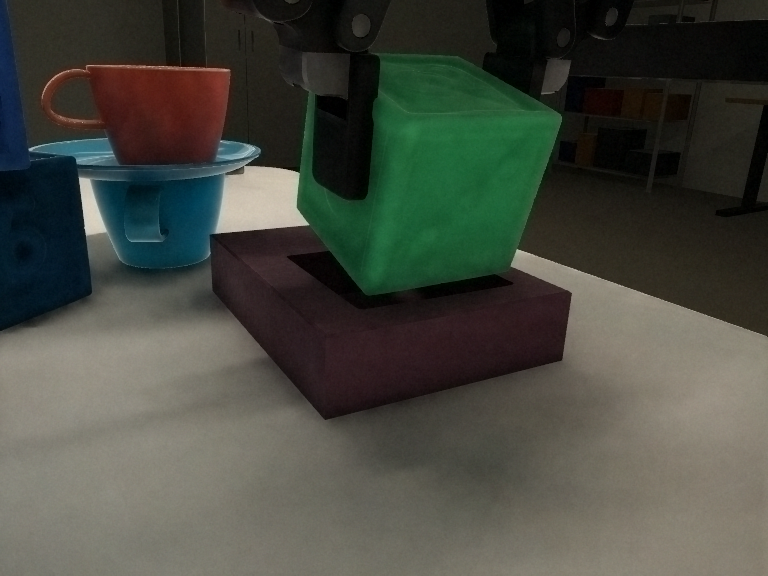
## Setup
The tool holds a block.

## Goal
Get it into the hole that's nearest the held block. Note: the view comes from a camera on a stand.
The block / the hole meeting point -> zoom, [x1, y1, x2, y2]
[150, 0, 620, 470]
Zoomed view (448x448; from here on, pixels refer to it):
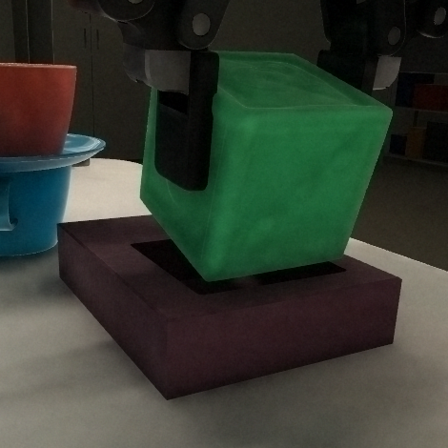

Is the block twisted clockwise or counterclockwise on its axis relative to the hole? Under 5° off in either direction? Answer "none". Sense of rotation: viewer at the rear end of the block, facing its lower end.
none

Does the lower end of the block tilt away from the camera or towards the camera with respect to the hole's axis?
away

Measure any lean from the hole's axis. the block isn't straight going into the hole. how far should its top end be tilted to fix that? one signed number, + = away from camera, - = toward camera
+15°

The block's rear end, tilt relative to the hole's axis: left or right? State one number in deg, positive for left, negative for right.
-8

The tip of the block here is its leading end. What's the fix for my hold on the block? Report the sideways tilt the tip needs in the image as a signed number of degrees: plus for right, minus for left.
8°
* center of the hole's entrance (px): [234, 256]
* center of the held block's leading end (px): [237, 229]
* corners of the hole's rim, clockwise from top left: [128, 243], [258, 229], [350, 270], [199, 295]
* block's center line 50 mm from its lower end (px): [267, 87]
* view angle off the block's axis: 61°
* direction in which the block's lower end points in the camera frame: [-0.17, 0.81, 0.56]
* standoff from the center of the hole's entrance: 10 mm
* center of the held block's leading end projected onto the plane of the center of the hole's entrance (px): [236, 256]
